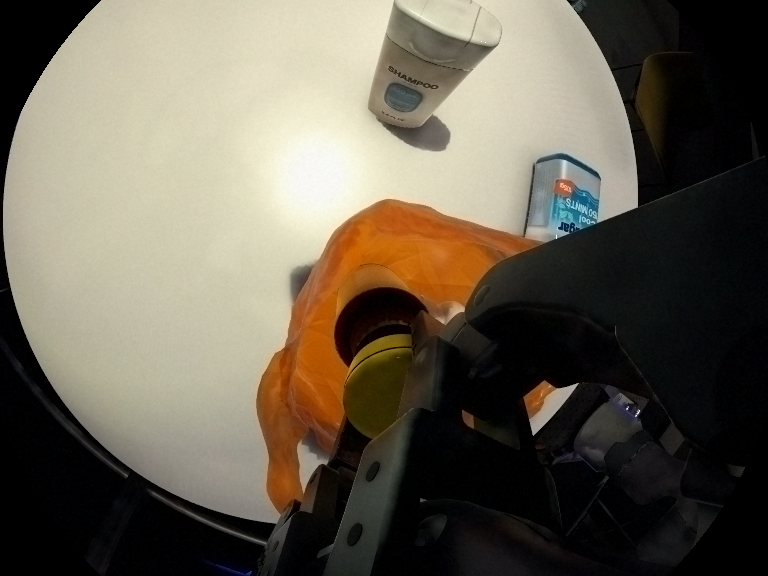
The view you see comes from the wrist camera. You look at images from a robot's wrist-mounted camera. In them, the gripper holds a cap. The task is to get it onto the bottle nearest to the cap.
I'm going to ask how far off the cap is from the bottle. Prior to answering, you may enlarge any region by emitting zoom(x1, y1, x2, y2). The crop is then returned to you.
zoom(320, 300, 500, 480)
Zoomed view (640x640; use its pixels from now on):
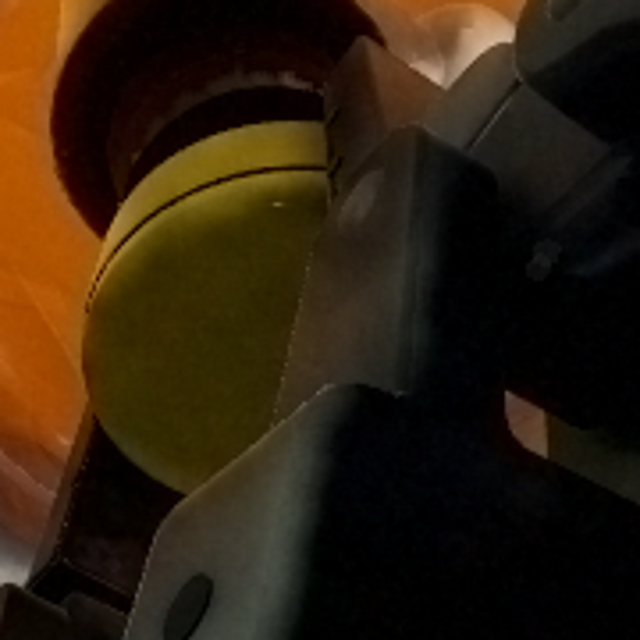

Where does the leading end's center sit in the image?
(287,292)

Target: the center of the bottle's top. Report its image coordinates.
(261,215)

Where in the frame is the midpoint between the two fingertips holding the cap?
(296,261)

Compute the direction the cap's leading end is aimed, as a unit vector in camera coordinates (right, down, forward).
[0.00, -0.25, 0.97]

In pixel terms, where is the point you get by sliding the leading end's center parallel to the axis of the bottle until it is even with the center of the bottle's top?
(264,230)

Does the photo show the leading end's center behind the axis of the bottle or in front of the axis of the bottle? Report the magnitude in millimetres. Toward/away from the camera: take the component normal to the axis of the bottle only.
Behind, 2.0 mm

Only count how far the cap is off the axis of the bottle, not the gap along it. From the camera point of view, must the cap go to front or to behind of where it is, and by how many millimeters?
To front, 2.0 mm

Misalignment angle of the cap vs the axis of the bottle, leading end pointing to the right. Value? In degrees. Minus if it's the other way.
8
